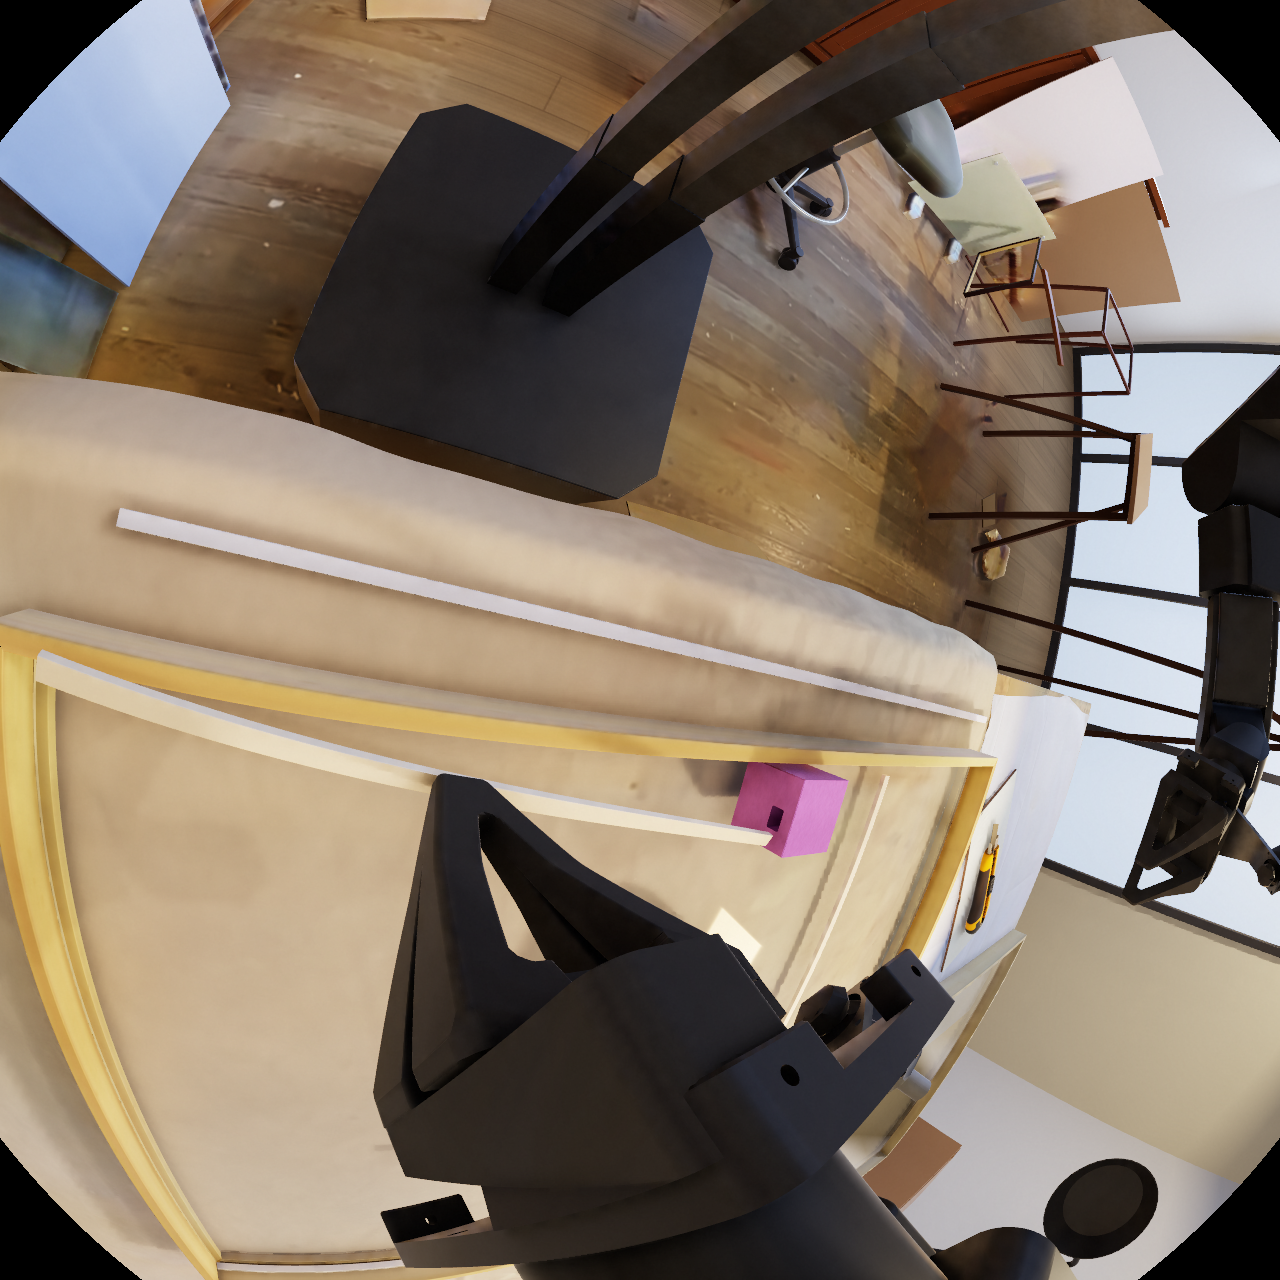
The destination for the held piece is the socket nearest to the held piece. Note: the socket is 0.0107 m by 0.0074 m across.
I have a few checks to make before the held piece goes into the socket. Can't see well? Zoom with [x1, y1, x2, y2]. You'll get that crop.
[710, 780, 820, 890]
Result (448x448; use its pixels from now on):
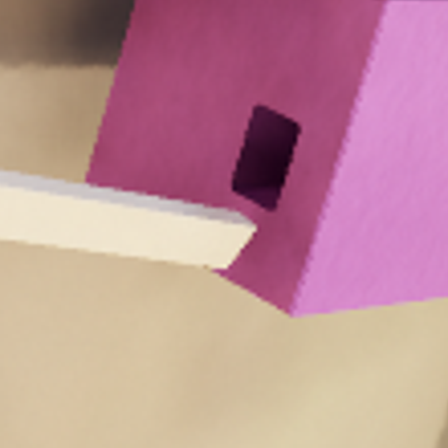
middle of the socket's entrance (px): (265, 157)
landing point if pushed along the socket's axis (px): (275, 236)
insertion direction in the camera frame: [0.82, 0.19, 0.55]
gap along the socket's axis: 7.2 mm
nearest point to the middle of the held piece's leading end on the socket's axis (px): (222, 159)
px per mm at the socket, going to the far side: 6.8
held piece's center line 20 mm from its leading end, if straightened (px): (101, 249)
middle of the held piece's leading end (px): (232, 240)

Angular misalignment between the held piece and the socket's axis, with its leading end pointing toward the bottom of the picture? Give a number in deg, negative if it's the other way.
5
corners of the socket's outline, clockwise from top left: (255, 101), (302, 124), (274, 214), (228, 189)

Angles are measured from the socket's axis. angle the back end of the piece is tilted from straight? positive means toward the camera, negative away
+12°

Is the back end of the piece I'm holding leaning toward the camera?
Yes.

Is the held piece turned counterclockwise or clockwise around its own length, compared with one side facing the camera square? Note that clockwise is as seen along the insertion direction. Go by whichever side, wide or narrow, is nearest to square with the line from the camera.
clockwise

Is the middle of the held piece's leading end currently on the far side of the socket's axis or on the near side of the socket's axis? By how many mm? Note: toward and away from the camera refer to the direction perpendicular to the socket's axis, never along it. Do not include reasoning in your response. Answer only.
1.1 mm to the near side
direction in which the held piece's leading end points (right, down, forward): [0.68, 0.32, 0.66]
